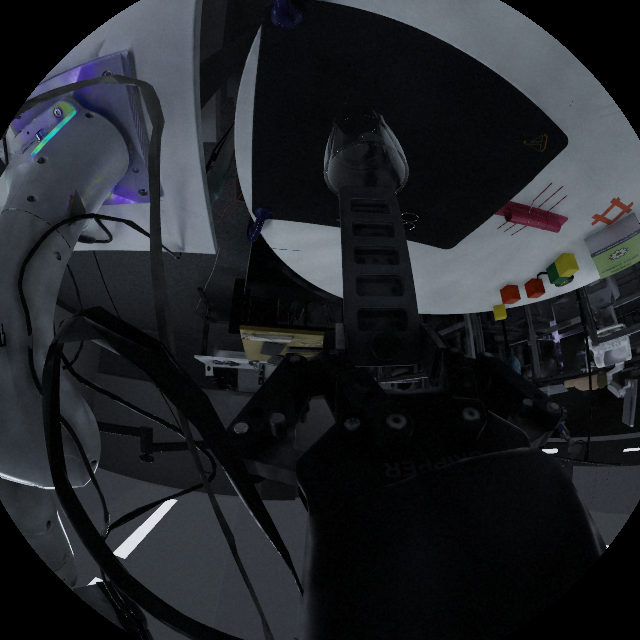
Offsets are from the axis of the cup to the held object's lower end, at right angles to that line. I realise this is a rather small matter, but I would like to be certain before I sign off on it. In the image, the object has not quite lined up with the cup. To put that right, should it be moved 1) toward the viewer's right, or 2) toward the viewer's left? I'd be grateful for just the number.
1
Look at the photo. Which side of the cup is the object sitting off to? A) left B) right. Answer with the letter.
A
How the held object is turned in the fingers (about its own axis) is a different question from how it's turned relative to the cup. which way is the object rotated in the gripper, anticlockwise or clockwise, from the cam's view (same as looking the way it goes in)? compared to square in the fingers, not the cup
clockwise
